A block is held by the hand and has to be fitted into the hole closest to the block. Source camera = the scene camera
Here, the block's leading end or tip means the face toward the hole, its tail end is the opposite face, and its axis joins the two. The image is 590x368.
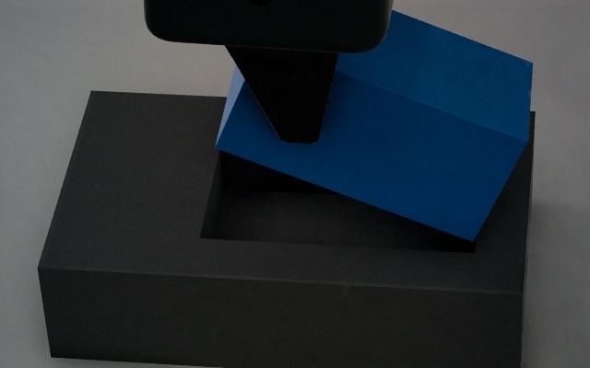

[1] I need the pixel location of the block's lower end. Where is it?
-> (351, 155)
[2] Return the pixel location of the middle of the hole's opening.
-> (343, 199)
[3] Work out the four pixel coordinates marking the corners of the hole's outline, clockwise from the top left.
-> (219, 149), (483, 162), (474, 253), (199, 238)
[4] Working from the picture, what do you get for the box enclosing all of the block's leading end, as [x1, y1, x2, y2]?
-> [214, 70, 480, 242]
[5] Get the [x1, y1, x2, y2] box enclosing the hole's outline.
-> [199, 149, 483, 253]
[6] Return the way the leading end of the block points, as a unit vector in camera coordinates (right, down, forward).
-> [-0.34, 0.72, 0.60]
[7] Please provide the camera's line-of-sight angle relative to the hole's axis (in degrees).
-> 49°
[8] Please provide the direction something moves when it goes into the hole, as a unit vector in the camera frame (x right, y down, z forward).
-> [0.04, 0.76, 0.65]
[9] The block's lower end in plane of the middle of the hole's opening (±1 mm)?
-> no
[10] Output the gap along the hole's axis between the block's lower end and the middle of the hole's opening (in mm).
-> 19.8 mm
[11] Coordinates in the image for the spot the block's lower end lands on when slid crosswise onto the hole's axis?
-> (341, 149)
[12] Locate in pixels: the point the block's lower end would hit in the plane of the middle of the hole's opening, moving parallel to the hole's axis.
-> (352, 205)
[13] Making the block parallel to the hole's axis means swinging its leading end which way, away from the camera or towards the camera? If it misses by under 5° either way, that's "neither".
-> neither
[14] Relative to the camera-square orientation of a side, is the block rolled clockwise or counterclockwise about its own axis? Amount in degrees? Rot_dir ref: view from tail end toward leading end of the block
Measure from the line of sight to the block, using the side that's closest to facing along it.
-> counterclockwise, 10°
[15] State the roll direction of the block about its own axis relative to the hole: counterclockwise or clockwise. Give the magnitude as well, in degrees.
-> 0°
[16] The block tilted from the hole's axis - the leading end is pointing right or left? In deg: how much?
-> left, 22°
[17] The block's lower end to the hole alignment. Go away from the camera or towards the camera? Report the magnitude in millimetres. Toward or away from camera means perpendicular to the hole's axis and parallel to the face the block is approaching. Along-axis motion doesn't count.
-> away, 2.7 mm
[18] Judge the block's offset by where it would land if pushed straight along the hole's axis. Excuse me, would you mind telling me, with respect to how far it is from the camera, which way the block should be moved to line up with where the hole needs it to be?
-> Farther from the camera
